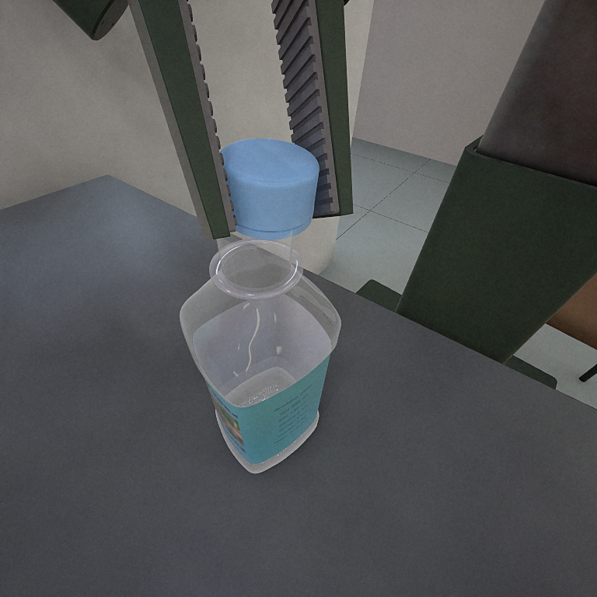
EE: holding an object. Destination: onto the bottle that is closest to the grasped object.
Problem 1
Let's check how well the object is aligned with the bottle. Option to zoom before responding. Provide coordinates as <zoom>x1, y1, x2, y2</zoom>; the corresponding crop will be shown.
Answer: <zoom>120, 110, 380, 370</zoom>
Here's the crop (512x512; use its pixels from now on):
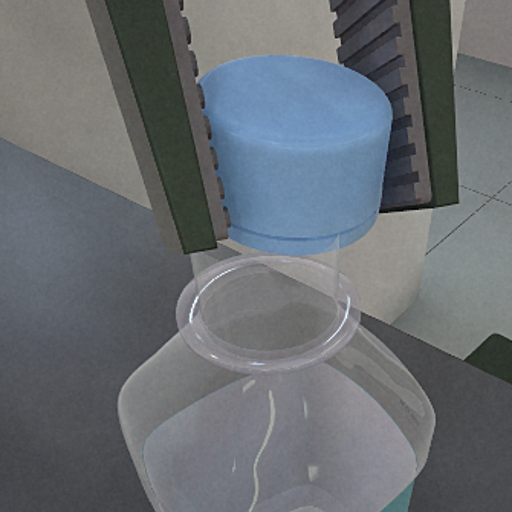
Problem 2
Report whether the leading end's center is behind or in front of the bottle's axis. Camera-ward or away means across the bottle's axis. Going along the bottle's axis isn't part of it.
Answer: behind
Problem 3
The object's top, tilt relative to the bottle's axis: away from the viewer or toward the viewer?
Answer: toward
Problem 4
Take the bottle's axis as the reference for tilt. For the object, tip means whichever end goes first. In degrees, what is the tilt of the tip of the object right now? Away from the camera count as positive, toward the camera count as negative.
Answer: +3°
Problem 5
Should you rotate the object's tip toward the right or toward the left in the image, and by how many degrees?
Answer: Toward the right, 3°
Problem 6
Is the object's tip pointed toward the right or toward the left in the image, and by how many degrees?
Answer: Toward the left, 3°
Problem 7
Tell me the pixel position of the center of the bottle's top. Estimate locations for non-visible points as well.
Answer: (270, 303)
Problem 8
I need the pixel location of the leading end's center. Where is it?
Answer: (291, 200)
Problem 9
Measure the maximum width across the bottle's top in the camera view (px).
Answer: 186 px
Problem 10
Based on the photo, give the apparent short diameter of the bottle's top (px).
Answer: 118 px
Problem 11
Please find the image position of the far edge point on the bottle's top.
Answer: (268, 249)
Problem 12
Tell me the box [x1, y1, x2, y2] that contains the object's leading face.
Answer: [200, 154, 378, 256]
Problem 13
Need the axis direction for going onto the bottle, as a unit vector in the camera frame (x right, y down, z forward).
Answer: [-0.05, 0.69, 0.72]
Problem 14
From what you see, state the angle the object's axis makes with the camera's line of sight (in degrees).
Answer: 57 deg
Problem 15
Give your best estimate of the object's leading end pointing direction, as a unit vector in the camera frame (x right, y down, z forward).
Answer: [-0.11, 0.65, 0.75]
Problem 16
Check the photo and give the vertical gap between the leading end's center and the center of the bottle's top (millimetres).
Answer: 14.7 mm
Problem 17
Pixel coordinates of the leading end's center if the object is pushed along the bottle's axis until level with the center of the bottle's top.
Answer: (293, 268)
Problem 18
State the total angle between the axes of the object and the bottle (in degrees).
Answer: 5 deg
